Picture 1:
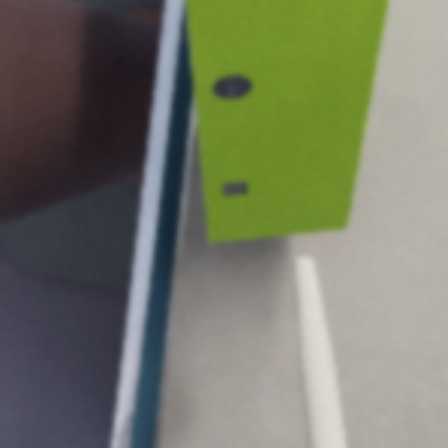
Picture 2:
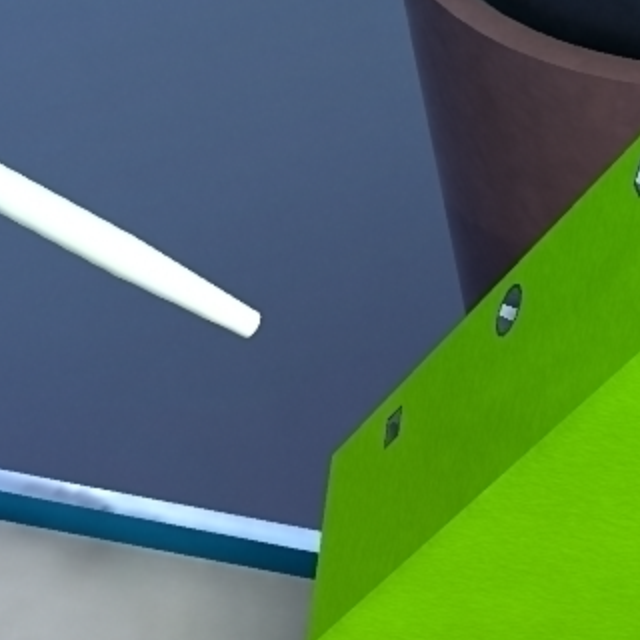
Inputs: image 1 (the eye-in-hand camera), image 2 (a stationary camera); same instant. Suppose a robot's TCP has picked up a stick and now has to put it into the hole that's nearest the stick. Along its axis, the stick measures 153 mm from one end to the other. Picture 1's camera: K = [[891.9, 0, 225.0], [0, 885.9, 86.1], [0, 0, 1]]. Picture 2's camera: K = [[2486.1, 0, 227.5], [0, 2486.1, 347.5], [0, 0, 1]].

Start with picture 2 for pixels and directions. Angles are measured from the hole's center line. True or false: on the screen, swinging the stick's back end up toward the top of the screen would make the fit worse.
True
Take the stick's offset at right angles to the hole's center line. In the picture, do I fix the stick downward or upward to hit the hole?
Fix it upward in the picture.
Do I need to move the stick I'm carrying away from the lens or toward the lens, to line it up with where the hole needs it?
I need to move it toward the lens.
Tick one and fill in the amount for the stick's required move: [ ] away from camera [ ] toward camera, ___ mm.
Toward camera, 2.9 mm
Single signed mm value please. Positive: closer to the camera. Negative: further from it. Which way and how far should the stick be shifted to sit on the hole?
2.9
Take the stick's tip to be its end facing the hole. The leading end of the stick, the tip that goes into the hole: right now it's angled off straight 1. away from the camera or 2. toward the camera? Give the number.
1
